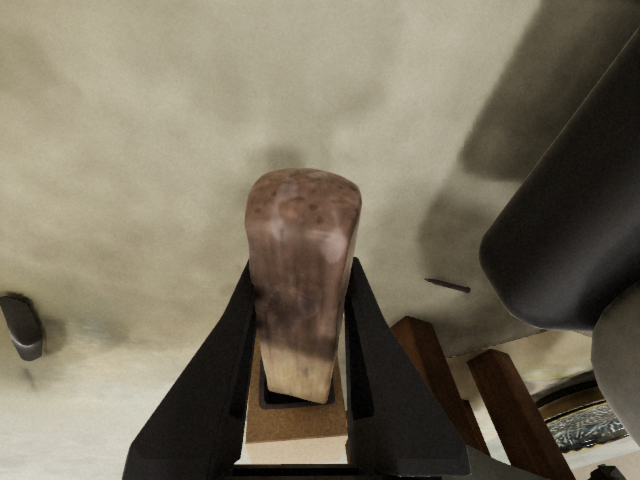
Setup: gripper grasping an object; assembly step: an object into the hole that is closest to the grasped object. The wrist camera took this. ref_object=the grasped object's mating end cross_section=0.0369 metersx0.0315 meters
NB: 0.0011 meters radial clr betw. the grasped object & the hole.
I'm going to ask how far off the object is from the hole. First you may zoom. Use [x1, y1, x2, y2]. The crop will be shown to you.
[150, 190, 440, 480]
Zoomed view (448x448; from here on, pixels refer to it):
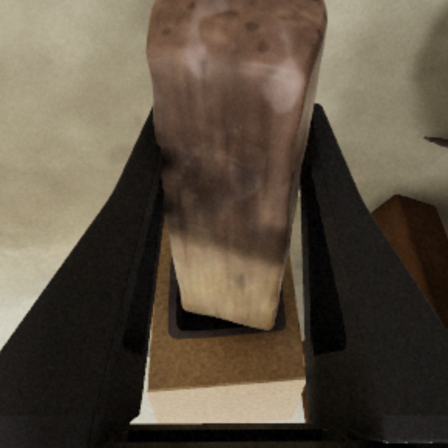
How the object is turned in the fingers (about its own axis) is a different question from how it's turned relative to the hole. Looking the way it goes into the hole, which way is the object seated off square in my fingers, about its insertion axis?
Clockwise
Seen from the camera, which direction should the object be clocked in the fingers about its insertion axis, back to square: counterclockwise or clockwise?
counterclockwise
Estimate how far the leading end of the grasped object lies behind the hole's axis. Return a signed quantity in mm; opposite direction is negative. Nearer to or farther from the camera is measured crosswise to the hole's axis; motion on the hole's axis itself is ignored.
0.1
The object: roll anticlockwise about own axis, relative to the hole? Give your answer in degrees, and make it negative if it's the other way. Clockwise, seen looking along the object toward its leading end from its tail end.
-18
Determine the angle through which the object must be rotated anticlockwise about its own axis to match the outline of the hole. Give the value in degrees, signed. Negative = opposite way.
18
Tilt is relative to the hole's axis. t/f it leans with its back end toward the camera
true
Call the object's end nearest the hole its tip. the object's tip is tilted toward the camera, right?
no
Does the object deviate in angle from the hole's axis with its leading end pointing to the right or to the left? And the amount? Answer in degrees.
Right, 1°
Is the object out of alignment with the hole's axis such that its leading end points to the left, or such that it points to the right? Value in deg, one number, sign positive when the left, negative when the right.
-1
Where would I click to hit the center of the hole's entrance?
(225, 285)
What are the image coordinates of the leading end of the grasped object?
(235, 282)
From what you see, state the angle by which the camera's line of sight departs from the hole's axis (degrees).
24°
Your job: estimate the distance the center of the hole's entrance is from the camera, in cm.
22.4 cm
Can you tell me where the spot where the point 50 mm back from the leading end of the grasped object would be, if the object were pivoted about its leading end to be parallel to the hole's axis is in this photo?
(238, 215)
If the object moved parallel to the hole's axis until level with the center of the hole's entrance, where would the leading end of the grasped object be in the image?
(235, 285)
